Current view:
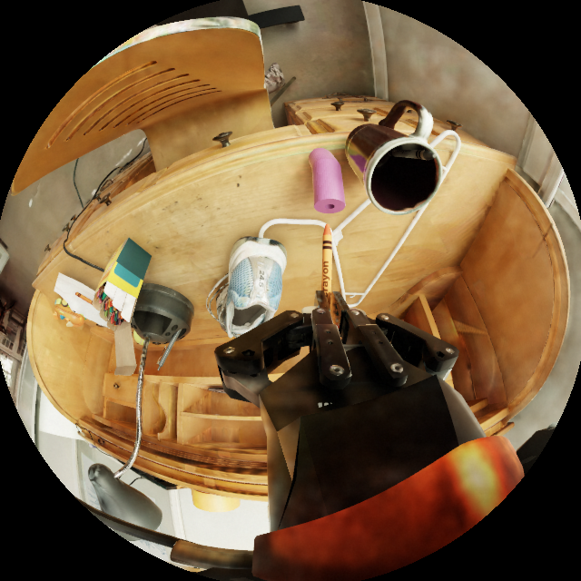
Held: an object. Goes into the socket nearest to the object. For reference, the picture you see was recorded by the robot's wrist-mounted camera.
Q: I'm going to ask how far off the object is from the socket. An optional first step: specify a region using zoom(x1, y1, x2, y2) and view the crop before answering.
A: zoom(280, 170, 380, 270)
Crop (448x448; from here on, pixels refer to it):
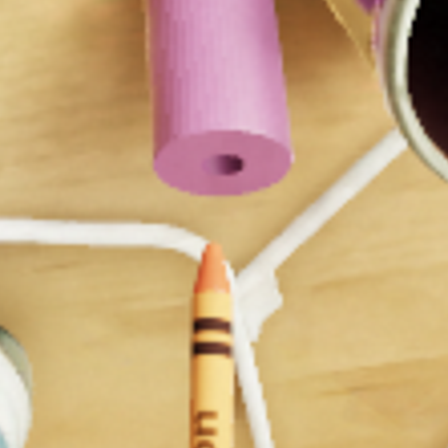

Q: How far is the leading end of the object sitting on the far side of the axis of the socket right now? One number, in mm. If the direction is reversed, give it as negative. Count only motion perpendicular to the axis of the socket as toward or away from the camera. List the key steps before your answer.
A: Leading end at [212, 244], socket at [222, 165]
Gap along the axis ≈ 17.9 mm
Pushed straight in, it lands at [207, 166]
Its miss has a component of 0.1 px farther from the camera
Scale that way ≈ 2.31 px/mm
Offset = 0.1 / 2.31 = 0.0 mm
So: 0.0

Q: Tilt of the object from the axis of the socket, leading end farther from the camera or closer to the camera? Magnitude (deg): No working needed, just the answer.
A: Closer, 4°

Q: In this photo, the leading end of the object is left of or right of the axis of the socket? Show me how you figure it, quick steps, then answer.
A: Leading end at [212, 244], socket at [222, 165]
Gap along the axis ≈ 17.9 mm
Pushed straight in, it lands at [207, 166]
Its miss has a component of 15.3 px left
Scale that way ≈ 4.84 px/mm
Offset = 15.3 / 4.84 = 3.2 mm
So: Left

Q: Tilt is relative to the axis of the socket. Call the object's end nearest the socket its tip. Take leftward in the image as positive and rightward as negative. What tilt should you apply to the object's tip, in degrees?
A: 3°

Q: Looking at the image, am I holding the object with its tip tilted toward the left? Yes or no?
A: No
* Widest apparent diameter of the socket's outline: 44 px
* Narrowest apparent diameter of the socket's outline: 21 px
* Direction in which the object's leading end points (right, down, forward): [0.04, -1.00, 0.02]
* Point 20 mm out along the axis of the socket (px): [228, 253]
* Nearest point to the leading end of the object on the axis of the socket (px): [228, 243]
